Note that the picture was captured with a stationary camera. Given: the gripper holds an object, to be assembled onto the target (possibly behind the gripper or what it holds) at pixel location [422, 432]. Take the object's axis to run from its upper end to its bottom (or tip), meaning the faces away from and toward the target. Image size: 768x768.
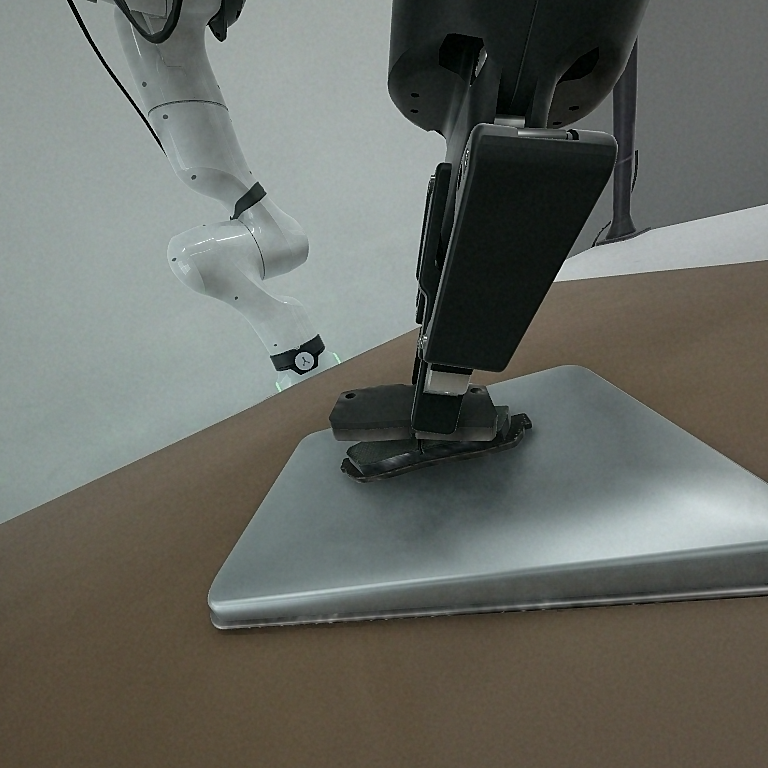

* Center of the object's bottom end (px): [410, 426]
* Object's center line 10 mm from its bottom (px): [409, 412]
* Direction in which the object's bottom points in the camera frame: [0.13, 0.88, 0.45]
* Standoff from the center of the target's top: 11.5 mm
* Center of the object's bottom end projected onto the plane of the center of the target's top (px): [417, 442]

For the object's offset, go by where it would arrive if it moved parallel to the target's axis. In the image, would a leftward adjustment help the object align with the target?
No

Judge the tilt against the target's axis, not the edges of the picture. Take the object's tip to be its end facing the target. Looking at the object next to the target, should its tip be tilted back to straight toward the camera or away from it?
Its tip should be tilted back toward the camera.

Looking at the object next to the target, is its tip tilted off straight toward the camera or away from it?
Its tip is tilted off away from the camera.

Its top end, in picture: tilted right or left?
right

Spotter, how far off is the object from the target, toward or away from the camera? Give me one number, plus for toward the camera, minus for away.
+8.2 mm

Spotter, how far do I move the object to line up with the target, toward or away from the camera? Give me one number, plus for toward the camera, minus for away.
-8.2 mm
